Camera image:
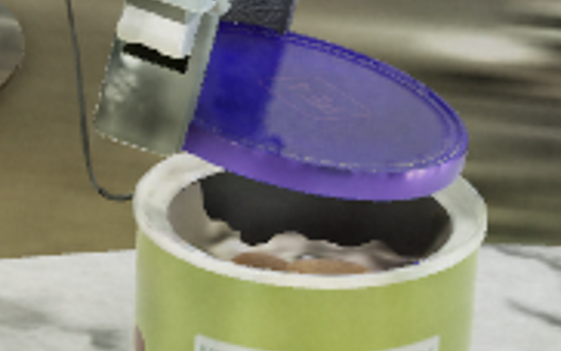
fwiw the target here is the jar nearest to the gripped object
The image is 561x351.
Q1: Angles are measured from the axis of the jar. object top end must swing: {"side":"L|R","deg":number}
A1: {"side":"L","deg":12}

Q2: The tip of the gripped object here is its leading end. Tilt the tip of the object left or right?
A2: Right

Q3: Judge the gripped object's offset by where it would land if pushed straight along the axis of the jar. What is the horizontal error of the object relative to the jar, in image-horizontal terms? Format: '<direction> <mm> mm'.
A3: left 7 mm

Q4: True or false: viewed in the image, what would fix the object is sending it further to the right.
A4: True

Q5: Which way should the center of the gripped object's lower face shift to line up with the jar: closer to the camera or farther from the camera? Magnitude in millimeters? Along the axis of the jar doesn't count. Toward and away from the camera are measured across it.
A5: 5 mm farther

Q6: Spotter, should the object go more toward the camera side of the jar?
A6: No

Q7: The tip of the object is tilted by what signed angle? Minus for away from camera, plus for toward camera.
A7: +2°

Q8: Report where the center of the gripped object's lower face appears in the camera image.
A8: (287, 121)

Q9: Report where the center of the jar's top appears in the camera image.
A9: (310, 202)

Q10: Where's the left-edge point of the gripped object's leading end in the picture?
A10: (111, 77)

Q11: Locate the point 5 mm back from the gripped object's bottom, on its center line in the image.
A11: (292, 102)

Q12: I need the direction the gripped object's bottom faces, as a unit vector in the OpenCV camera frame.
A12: [-0.25, 0.90, 0.36]

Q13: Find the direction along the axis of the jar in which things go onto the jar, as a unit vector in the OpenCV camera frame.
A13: [-0.05, 0.91, 0.41]

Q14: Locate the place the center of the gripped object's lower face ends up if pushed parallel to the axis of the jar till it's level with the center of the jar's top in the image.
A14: (282, 209)
